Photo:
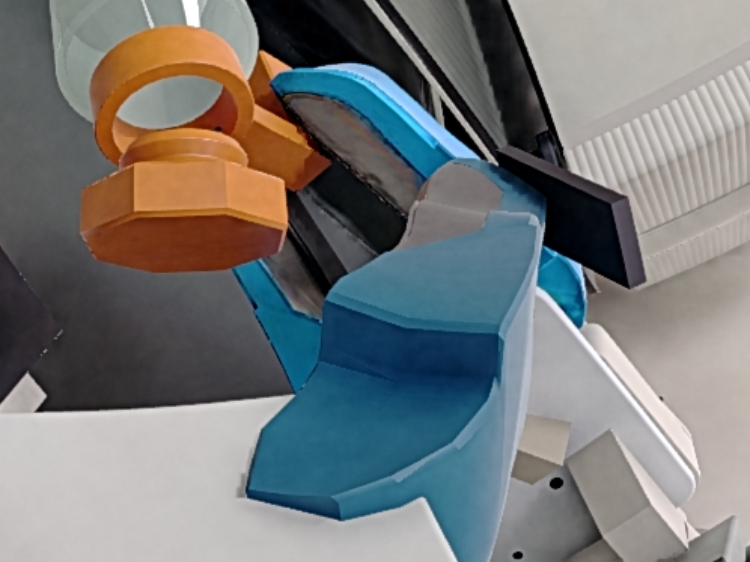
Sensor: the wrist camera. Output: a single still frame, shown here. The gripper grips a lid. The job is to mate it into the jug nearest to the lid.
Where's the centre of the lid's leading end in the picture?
(183, 154)
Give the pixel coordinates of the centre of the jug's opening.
(176, 124)
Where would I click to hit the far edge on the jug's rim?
(187, 163)
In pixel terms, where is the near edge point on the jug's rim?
(163, 78)
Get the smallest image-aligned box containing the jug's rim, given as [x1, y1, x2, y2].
[112, 76, 238, 166]
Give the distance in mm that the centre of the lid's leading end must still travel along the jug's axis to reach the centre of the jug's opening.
10.1 mm
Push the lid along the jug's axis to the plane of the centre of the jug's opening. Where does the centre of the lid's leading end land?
(175, 124)
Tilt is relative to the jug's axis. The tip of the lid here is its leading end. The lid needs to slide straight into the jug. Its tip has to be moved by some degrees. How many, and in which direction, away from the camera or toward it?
16 degrees, away from the camera.
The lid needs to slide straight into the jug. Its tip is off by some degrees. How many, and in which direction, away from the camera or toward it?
16 degrees, toward the camera.
